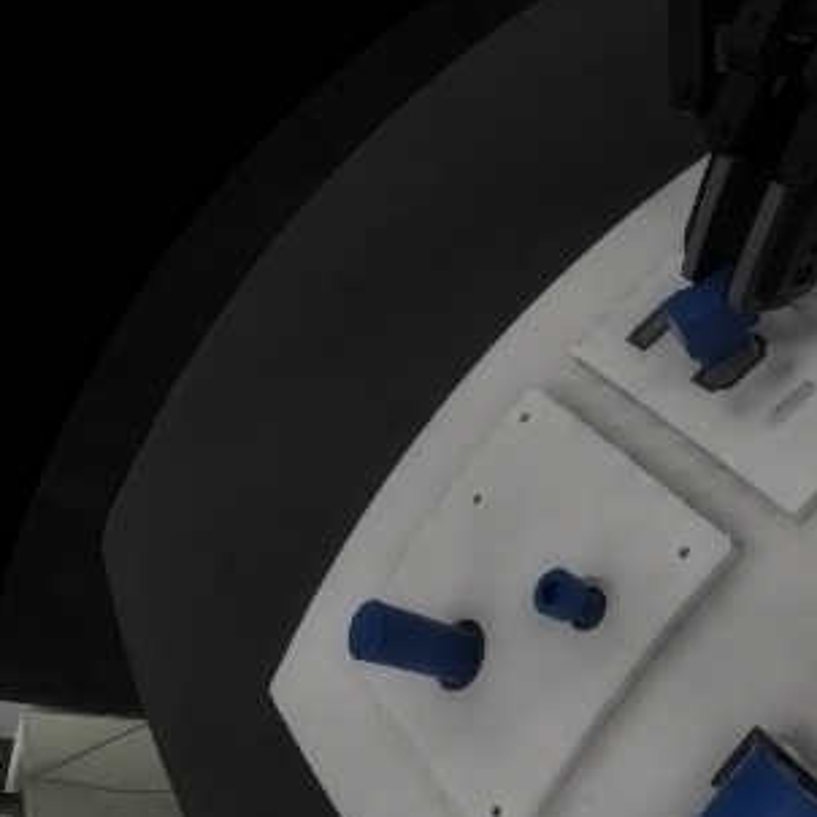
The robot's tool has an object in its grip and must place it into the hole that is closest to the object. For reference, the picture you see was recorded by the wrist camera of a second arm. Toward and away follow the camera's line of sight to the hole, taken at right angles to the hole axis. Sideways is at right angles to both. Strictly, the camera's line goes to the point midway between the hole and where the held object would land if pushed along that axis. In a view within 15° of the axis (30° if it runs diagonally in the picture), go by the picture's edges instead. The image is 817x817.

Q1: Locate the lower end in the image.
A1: (725, 348)
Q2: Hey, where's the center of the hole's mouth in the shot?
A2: (732, 362)
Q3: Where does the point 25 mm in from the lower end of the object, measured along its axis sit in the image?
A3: (706, 297)
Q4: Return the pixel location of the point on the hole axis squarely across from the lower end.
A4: (725, 350)
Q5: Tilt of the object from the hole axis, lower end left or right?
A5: Left
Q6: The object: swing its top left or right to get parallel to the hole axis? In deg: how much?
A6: Left, 5°
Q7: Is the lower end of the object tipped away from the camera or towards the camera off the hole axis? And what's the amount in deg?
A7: Away, 4°
